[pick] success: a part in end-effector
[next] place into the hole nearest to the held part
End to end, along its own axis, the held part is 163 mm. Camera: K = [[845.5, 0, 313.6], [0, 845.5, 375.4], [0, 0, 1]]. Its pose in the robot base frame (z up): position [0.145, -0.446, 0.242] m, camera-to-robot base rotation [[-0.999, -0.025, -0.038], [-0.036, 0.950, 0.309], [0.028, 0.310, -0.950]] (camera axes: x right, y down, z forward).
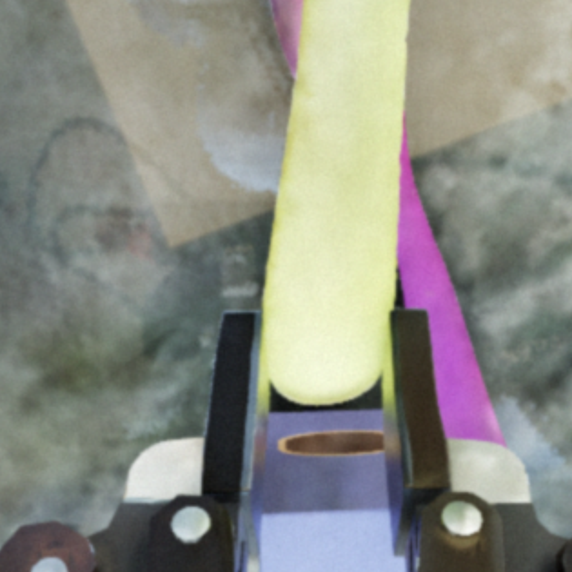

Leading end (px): (323, 401)
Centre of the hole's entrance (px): (342, 442)
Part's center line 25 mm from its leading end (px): (327, 316)
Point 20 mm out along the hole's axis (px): (350, 377)
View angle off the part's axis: 36°
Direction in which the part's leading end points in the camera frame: [-0.02, 0.61, 0.79]
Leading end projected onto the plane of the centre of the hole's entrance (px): (319, 444)

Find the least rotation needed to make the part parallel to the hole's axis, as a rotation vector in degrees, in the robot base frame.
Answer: [5, -1, -1]

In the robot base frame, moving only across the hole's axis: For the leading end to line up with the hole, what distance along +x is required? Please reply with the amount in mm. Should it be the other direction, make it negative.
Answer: -5

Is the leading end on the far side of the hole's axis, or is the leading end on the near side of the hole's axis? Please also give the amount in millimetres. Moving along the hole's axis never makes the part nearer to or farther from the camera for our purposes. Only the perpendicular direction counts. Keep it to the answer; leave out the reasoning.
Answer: 1 mm to the near side

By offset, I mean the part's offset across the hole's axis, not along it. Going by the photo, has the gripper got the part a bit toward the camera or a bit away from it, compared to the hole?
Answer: A bit toward the camera, 1 mm.

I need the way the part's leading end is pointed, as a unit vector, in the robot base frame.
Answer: [-0.02, 0.82, -0.57]

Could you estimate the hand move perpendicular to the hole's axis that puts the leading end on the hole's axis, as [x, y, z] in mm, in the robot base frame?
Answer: [-4.8, -0.3, -0.5]

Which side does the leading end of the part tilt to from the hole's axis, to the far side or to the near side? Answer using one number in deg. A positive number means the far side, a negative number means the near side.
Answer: 6

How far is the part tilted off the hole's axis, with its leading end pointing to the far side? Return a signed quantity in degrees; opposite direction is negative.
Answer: 6
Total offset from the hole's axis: 5 mm
